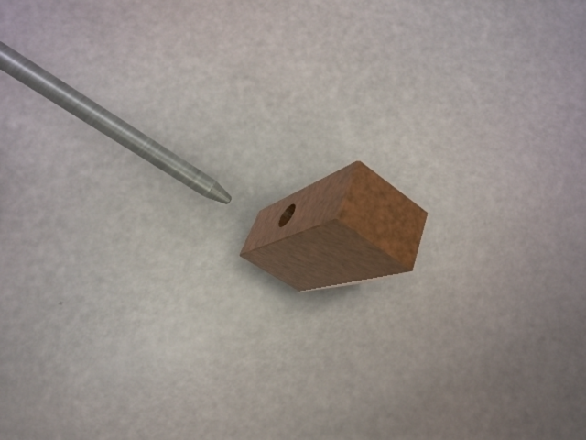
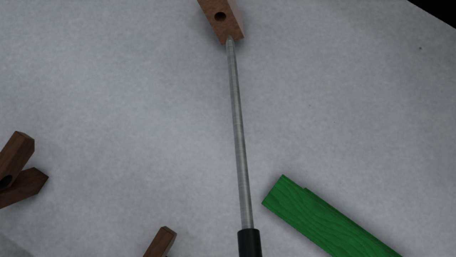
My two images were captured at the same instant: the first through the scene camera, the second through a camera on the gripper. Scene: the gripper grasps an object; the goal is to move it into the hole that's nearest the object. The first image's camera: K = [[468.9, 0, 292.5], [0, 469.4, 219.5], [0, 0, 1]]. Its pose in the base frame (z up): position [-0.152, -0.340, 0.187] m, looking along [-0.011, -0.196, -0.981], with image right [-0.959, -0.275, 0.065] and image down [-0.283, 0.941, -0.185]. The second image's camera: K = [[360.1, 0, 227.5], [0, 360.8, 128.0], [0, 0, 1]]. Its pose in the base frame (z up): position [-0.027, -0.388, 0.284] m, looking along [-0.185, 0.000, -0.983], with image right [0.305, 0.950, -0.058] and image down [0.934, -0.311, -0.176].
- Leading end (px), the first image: (229, 200)
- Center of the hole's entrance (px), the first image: (286, 215)
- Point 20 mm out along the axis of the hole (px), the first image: (233, 180)
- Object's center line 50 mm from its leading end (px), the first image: (72, 101)
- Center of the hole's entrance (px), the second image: (220, 16)
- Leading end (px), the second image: (229, 36)
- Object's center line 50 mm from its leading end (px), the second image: (234, 91)
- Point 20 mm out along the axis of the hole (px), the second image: (221, 36)
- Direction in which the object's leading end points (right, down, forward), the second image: [-0.06, -0.83, 0.55]
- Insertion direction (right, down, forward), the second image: [-0.06, -0.83, 0.55]
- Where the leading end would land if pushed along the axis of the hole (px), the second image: (227, 20)
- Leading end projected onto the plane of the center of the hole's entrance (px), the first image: (274, 229)
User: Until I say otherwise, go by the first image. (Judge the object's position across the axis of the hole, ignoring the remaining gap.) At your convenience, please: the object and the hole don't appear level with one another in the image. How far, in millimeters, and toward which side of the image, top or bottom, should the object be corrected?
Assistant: Toward the top, 5.8 mm
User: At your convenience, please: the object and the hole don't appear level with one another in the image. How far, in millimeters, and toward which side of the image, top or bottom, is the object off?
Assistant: Toward the bottom, 5.8 mm
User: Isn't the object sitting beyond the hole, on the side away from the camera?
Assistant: Yes
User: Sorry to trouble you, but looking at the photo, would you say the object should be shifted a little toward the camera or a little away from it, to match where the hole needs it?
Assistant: toward
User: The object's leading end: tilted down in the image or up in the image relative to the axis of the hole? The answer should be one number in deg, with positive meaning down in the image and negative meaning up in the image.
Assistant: 0
